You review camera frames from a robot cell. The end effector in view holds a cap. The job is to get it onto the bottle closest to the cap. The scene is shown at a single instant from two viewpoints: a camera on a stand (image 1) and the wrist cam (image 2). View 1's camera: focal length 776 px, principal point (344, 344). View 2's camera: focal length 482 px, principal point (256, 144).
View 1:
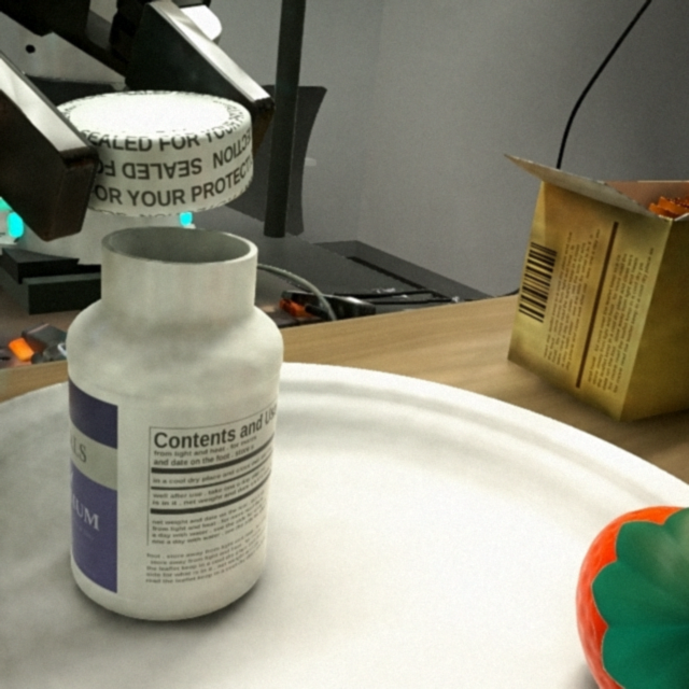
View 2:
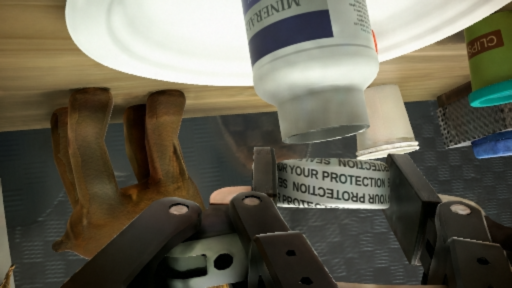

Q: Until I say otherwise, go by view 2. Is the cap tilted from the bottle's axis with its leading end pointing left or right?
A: Right

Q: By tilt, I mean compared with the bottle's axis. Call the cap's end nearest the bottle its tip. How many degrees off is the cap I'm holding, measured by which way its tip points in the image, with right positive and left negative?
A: 10°

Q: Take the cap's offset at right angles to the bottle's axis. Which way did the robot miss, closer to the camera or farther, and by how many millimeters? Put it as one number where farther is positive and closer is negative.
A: -6.4 mm
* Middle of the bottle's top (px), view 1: (181, 243)
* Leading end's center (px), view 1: (156, 186)
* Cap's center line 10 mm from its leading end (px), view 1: (152, 137)
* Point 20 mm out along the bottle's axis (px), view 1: (184, 146)
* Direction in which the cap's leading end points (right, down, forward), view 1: [-0.03, 0.87, 0.50]
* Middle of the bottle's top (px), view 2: (325, 134)
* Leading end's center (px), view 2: (330, 162)
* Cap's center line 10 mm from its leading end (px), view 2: (330, 191)
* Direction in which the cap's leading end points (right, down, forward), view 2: [0.02, -0.99, 0.12]
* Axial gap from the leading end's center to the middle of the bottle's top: 11.0 mm
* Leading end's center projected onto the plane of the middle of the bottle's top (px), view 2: (325, 132)
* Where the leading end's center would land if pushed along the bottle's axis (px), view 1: (155, 237)
